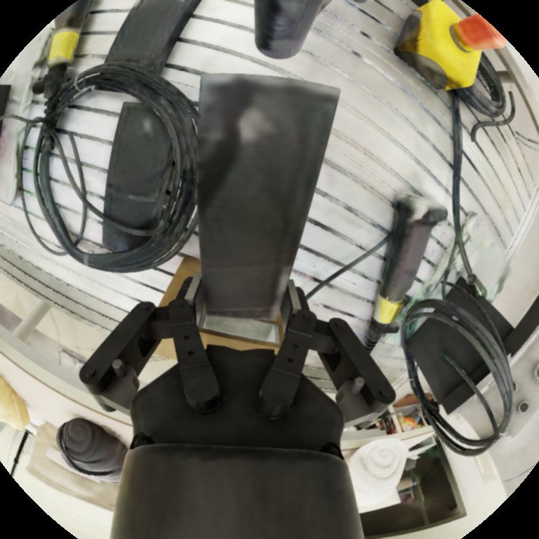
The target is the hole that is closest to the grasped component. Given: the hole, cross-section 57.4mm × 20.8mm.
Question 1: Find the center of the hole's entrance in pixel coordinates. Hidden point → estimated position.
(240, 326)
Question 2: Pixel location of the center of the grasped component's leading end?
(242, 309)
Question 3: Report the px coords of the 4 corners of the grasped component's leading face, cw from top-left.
(209, 297), (275, 301), (276, 321), (206, 316)
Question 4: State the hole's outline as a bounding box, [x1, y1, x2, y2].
[203, 310, 275, 342]
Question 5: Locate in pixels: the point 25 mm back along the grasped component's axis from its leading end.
(242, 288)
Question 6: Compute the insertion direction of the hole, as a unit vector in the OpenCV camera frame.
[-0.32, 0.83, 0.46]
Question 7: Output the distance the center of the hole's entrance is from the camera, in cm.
18.3 cm
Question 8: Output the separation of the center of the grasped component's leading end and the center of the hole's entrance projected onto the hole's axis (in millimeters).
11.3
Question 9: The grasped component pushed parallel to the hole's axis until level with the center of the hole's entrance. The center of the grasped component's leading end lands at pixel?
(238, 319)
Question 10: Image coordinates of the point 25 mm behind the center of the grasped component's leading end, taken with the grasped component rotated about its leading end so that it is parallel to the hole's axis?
(250, 284)
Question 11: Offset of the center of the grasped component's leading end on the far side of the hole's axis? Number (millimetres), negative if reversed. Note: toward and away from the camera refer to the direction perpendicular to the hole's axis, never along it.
7.5
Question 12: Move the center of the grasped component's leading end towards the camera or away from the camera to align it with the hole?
towards
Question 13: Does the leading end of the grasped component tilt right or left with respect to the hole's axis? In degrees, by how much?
9 deg right
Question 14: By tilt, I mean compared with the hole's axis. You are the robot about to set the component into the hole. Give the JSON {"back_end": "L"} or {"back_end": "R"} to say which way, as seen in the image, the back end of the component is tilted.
{"back_end": "L"}
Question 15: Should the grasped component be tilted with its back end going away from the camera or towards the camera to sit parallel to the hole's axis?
away
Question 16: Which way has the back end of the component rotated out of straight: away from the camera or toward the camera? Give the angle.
Toward the camera, 17°
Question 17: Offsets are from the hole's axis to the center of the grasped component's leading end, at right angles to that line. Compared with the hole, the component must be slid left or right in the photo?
Right
